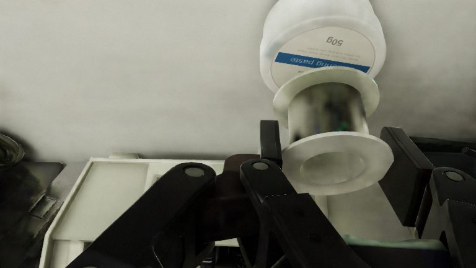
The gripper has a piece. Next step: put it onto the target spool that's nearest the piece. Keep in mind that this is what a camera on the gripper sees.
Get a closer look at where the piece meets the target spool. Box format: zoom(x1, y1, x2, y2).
zoom(220, 0, 460, 240)
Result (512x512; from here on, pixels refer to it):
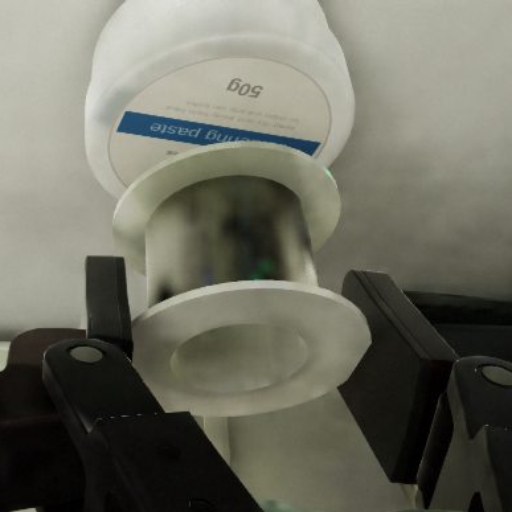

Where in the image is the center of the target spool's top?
(216, 140)

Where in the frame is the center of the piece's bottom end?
(223, 219)

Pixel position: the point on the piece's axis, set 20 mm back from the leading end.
(231, 302)

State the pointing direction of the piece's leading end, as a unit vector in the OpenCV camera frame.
[0.04, -0.81, 0.59]

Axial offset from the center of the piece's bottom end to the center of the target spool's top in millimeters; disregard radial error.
30.2 mm

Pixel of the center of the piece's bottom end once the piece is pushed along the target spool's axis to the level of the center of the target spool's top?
(211, 115)

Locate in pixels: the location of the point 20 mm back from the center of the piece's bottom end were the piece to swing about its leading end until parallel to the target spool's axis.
(232, 301)

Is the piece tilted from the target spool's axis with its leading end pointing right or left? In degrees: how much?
0°

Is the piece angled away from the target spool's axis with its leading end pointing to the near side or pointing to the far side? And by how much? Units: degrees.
1° to the near side

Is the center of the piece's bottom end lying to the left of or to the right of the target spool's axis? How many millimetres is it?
0.6 mm left

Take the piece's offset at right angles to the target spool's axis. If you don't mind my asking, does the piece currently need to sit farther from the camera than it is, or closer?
farther

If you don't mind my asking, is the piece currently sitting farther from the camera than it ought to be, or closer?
closer
